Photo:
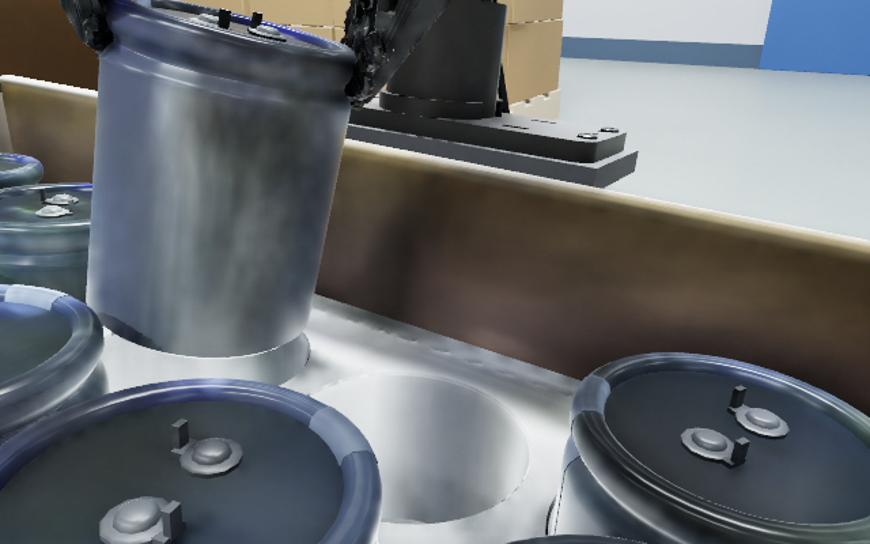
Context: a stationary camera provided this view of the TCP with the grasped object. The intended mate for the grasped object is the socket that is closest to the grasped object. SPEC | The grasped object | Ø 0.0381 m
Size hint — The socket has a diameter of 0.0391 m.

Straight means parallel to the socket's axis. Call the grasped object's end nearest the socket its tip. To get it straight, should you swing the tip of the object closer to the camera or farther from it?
closer
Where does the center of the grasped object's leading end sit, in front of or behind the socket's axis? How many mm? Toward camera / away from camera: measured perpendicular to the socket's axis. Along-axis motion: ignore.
2 mm in front
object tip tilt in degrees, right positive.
-8
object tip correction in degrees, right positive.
8
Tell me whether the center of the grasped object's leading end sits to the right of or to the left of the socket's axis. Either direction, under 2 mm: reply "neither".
neither
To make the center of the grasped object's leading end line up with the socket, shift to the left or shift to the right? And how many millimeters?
0 mm
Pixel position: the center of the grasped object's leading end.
(203, 306)
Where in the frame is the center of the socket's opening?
(203, 350)
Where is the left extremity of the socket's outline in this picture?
(87, 359)
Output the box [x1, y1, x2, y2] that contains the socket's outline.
[87, 308, 307, 405]
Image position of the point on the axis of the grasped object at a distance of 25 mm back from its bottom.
(220, 176)
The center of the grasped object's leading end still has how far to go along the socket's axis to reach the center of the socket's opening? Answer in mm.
10 mm
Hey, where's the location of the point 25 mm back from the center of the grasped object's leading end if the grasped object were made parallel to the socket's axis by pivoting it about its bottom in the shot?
(197, 171)
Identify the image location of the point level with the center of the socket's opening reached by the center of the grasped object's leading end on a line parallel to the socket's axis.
(205, 354)
